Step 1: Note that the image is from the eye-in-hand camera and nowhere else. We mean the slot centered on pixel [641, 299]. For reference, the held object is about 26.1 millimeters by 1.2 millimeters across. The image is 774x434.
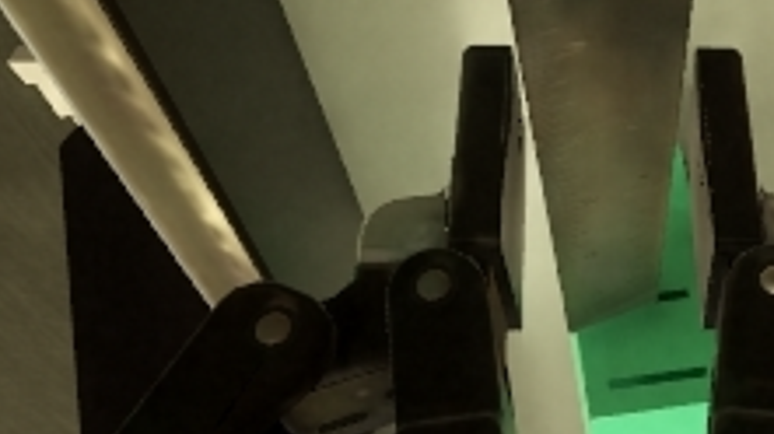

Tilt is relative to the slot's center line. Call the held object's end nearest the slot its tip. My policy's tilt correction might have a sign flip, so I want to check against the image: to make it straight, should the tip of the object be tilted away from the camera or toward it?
The tip should be tilted toward the camera.
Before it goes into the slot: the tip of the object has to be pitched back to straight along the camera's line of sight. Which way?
Toward the lens
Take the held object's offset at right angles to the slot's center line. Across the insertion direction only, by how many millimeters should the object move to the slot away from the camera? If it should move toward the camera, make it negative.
+13 mm
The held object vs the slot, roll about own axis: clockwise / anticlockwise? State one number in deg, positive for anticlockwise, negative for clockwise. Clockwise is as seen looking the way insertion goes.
13
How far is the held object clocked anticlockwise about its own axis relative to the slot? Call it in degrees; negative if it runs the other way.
13
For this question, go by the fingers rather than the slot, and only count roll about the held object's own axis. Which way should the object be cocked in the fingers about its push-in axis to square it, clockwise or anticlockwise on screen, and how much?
clockwise, 21°
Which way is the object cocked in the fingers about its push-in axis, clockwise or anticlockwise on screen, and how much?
anticlockwise, 21°
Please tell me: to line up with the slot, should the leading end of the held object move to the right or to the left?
right
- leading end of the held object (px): (613, 315)
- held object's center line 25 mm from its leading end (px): (612, 284)
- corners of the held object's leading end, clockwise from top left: (567, 331), (656, 296), (657, 300), (569, 335)
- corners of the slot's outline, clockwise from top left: (592, 301), (688, 288), (690, 297), (594, 310)
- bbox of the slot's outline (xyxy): [592, 288, 690, 310]
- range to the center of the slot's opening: 27.6 cm
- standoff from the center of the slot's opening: 11 mm
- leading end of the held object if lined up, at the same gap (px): (642, 276)
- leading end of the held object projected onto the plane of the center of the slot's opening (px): (613, 337)
